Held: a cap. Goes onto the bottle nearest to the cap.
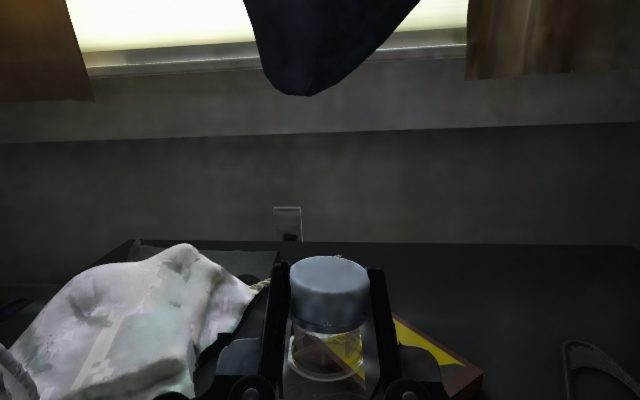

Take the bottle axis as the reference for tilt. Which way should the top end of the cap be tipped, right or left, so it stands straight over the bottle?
It should be tipped left.

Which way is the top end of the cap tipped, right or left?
It's tipped right.

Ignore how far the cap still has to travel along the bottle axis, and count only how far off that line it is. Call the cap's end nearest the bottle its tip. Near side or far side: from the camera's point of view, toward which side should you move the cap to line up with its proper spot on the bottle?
Near side

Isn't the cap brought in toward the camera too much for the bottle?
No

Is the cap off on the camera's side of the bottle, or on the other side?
the other side
